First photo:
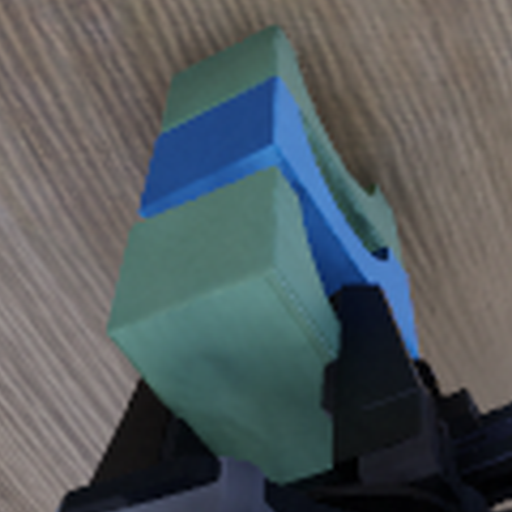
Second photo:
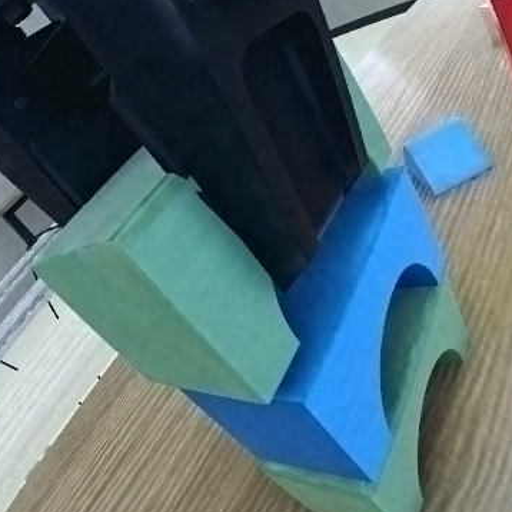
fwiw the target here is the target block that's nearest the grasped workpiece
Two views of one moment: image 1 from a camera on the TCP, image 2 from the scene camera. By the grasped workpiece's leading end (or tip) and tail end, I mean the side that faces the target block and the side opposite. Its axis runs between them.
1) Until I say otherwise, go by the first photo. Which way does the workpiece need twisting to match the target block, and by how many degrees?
Counterclockwise, 2°

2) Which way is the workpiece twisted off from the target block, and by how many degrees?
Clockwise, 2°

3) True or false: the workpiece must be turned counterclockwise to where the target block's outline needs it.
True

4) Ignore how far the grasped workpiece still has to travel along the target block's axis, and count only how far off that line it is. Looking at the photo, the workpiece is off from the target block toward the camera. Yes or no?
No
